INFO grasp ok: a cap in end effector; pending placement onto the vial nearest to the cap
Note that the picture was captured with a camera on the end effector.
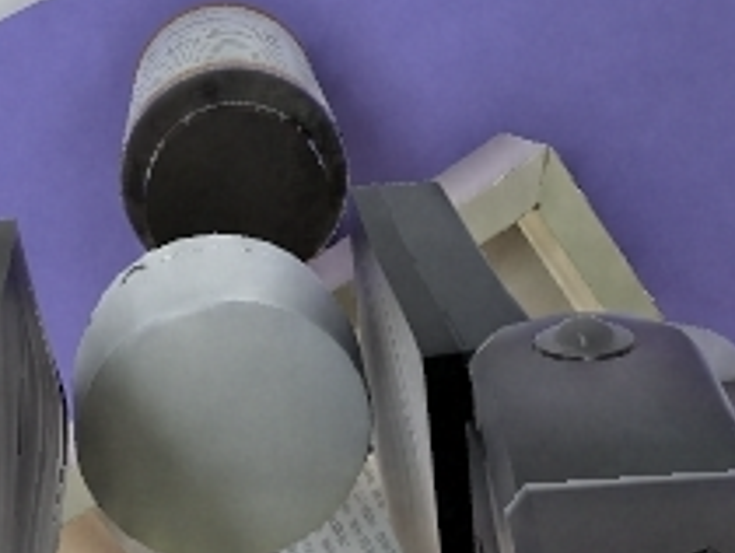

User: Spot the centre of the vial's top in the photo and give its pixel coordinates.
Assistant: (237, 201)
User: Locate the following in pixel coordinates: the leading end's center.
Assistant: (216, 356)
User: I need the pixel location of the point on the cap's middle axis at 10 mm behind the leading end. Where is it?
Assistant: (223, 414)
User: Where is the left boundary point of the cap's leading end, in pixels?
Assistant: (82, 363)
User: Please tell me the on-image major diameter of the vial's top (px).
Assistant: 186 px
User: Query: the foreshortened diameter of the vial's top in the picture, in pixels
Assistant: 177 px
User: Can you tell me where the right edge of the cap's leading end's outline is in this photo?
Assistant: (346, 349)
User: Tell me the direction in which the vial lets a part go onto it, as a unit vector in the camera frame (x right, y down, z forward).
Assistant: [-0.12, -0.19, 0.97]
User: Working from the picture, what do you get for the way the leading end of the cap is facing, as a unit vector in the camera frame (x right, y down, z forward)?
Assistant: [-0.15, -0.31, 0.94]
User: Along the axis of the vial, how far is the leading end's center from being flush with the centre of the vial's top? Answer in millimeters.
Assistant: Can't tell exactly from nearly end-on: about 33 to 51 mm. A look from the side would settle it.
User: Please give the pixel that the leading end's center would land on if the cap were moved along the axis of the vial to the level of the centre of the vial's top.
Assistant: (211, 244)
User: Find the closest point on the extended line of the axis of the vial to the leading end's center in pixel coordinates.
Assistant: (249, 302)
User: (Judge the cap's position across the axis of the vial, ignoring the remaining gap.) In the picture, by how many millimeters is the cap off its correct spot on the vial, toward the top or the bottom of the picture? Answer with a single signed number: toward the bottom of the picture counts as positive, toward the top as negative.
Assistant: +4 mm
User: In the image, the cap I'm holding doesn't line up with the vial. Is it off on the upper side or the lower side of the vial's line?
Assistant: lower
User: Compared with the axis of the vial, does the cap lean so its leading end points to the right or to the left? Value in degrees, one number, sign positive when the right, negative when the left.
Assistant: -2.2
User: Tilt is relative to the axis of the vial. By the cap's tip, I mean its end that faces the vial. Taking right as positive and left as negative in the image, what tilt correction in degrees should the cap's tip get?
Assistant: 2.2°
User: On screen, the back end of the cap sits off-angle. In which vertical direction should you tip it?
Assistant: Up
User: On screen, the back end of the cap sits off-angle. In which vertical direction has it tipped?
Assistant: Down
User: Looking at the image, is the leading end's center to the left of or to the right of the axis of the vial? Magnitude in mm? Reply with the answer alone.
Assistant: left, 3 mm
